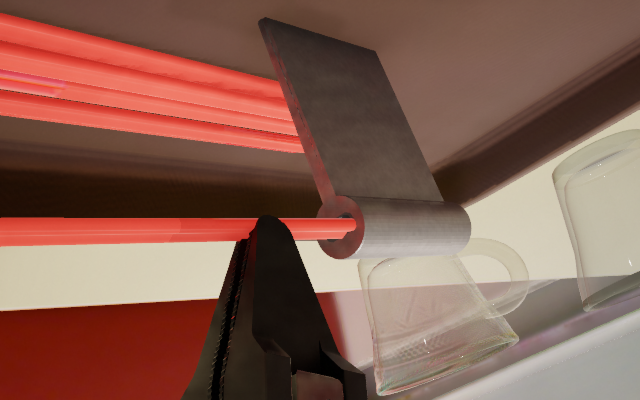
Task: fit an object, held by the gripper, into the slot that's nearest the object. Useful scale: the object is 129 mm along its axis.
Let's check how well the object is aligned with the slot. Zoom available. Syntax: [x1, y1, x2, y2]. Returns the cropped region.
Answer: [300, 170, 440, 310]
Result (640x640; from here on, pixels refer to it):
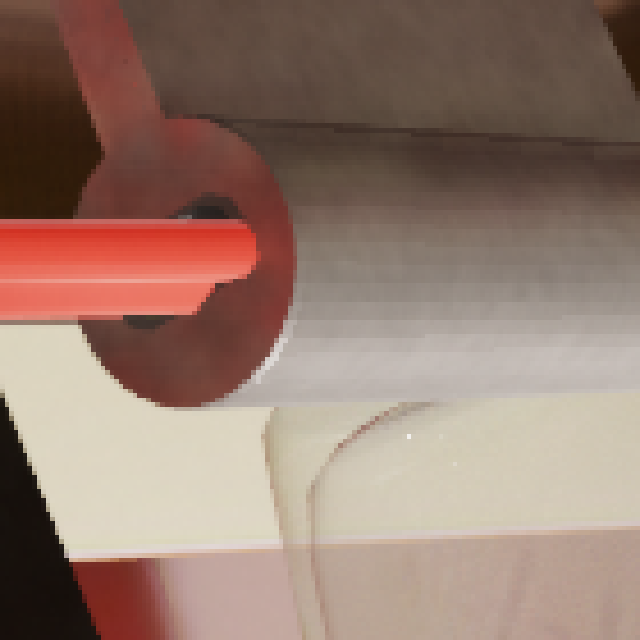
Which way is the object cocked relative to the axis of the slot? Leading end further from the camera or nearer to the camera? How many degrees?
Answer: Nearer, 8°
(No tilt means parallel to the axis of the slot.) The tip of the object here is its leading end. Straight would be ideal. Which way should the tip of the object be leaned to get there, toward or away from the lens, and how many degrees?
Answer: Away from the lens, 8°
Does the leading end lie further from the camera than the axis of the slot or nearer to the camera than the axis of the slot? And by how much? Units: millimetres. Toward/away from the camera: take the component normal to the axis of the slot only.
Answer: Nearer, 4 mm
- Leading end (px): [210, 268]
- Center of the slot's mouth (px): [178, 262]
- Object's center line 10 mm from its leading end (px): [51, 269]
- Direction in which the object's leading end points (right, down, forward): [0.74, 0.02, 0.67]
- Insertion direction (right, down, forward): [0.64, 0.03, 0.76]
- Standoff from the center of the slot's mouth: 3 mm
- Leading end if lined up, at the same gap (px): [139, 261]
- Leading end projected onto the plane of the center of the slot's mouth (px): [249, 268]
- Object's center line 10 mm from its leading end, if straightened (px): [72, 266]
